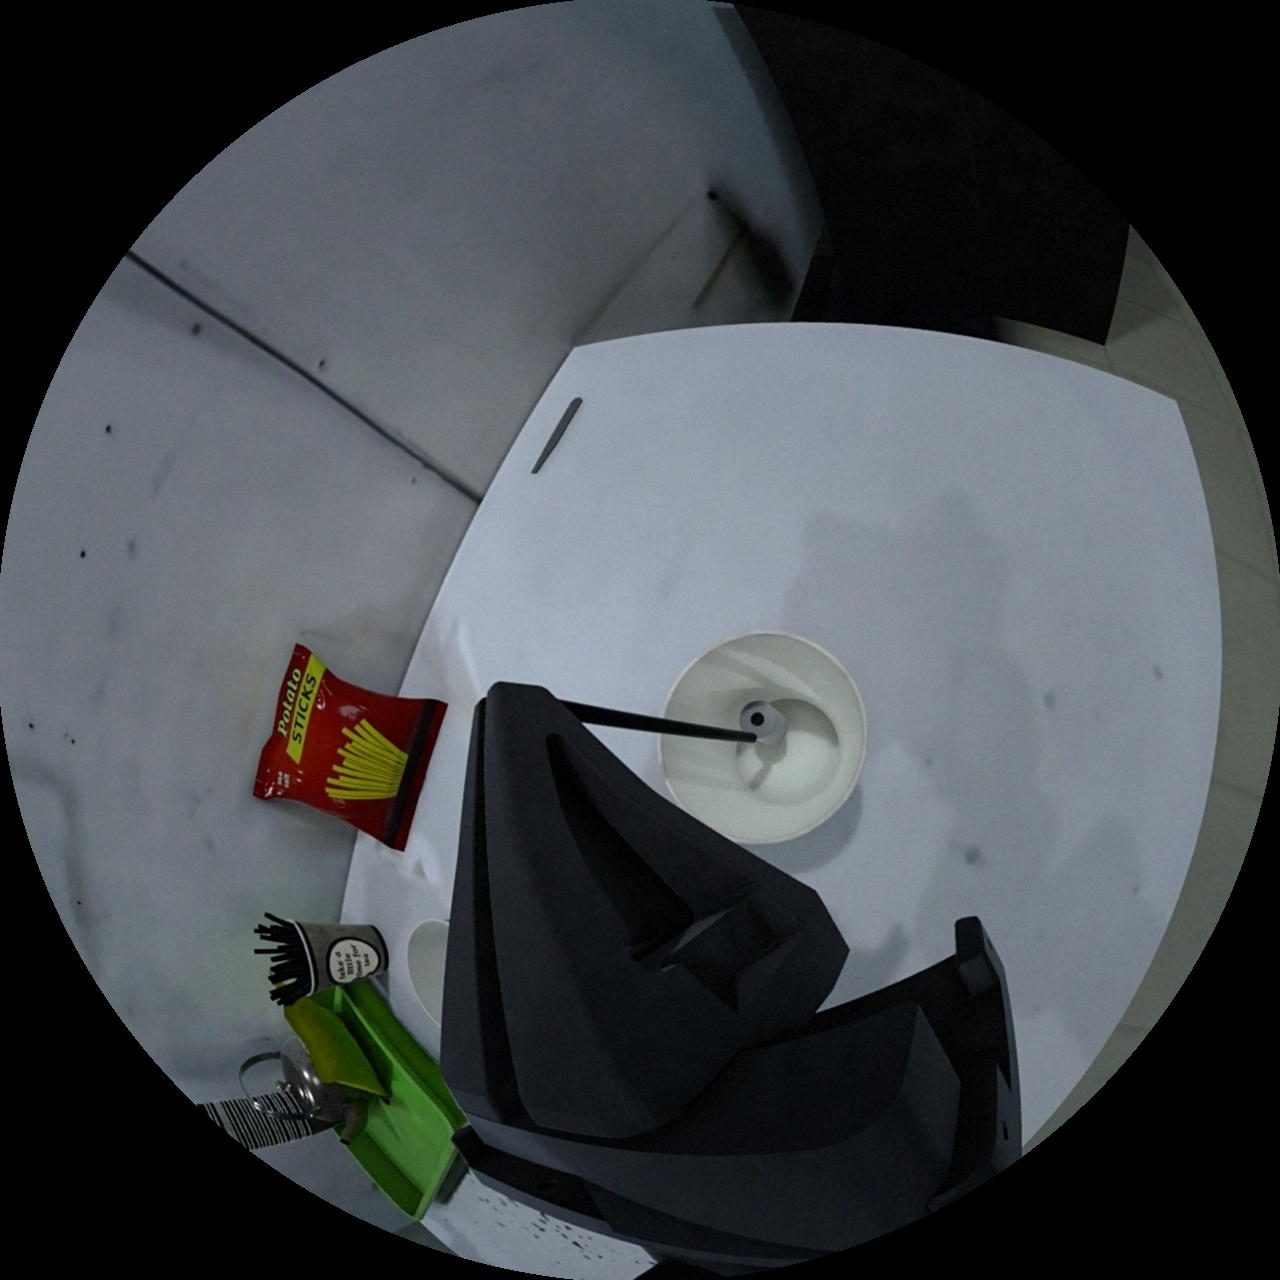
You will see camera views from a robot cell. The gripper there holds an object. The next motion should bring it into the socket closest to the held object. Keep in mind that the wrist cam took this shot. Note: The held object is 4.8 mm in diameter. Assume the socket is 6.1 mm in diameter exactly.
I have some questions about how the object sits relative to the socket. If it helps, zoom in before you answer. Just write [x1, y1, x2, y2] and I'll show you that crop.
[710, 700, 810, 800]
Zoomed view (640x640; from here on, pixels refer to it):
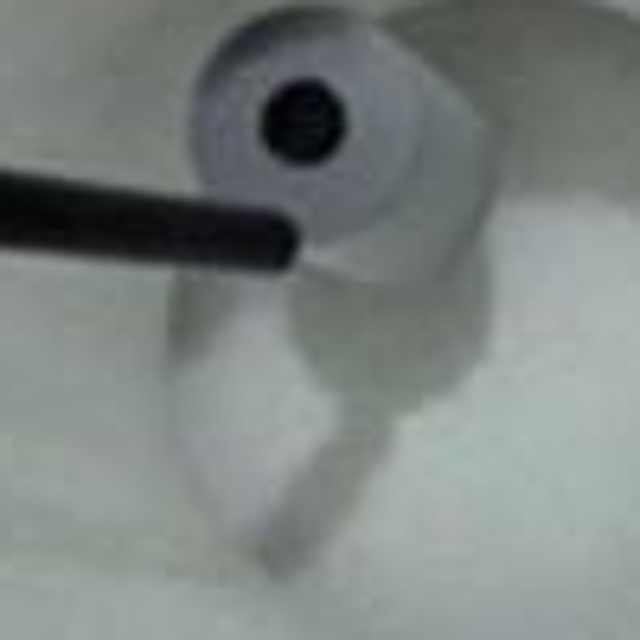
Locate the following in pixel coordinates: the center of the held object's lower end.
(268, 243)
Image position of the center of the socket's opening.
(303, 123)
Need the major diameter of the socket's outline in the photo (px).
92 px
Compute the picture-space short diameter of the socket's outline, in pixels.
86 px
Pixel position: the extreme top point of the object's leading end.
(266, 207)
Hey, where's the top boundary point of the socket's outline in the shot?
(300, 77)
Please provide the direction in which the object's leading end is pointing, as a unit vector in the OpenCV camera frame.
[0.63, 0.24, 0.74]
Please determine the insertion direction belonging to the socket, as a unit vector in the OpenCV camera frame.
[0.45, 0.29, 0.84]
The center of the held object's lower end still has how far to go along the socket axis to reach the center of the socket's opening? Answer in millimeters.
Hard to tell from nearly end-on: probably 0 to 17 mm. A look from the side would settle it.
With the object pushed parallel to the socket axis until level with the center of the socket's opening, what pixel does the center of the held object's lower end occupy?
(280, 248)
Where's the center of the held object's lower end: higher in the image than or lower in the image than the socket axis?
Lower
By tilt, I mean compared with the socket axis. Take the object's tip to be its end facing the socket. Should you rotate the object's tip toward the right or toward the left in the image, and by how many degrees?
Toward the left, 12°
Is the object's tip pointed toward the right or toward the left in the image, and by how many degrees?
Toward the right, 12°
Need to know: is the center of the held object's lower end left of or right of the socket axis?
Left
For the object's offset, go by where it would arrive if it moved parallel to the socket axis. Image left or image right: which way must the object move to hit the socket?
Image right
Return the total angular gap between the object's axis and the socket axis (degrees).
12°
